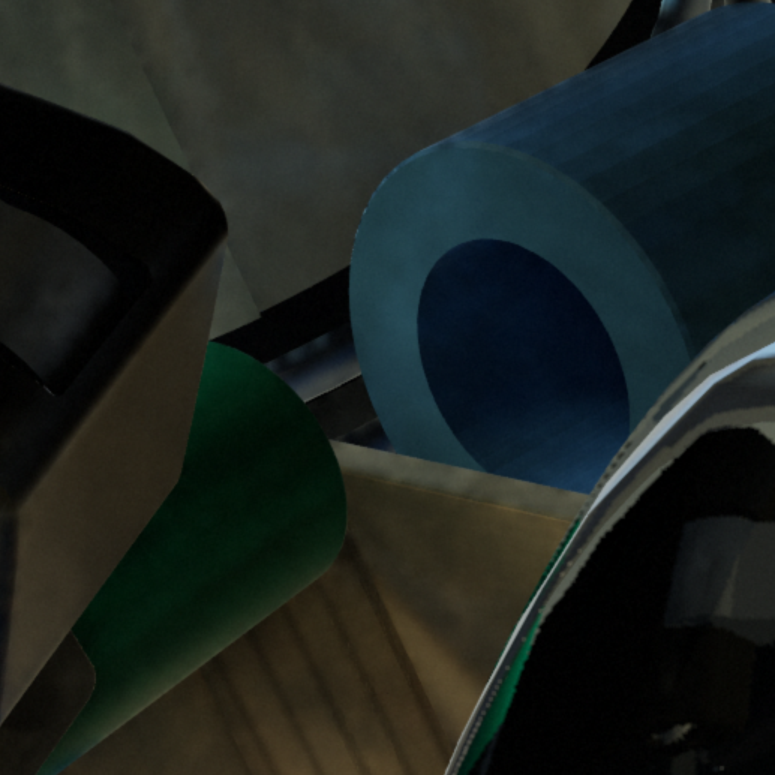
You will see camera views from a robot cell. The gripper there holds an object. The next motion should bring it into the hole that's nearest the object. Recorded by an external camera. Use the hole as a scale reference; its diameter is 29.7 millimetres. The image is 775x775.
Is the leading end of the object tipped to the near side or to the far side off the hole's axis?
Far side

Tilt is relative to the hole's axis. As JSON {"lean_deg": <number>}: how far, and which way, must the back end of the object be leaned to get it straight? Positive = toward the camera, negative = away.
{"lean_deg": -3}

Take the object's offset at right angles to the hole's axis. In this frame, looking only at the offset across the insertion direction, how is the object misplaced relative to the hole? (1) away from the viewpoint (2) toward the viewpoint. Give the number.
1

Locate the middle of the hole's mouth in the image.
(521, 372)

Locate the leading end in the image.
(241, 462)

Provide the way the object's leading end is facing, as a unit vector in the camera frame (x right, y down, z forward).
[0.56, -0.46, 0.70]

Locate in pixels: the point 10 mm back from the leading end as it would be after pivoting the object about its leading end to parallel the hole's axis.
(169, 500)

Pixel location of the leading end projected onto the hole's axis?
(277, 506)

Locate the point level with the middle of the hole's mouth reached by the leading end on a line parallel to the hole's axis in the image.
(487, 330)
